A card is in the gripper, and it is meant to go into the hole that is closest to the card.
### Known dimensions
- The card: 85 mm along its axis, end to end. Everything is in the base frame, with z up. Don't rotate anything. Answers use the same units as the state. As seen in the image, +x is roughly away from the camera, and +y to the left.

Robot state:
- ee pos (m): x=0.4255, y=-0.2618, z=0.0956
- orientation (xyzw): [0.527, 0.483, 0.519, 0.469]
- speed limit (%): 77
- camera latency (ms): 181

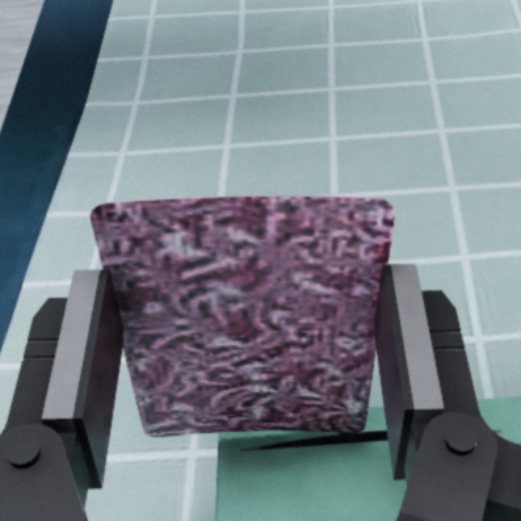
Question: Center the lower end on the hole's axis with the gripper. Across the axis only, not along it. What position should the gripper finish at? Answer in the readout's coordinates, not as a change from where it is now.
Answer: x=0.4235, y=-0.2910, z=0.0956
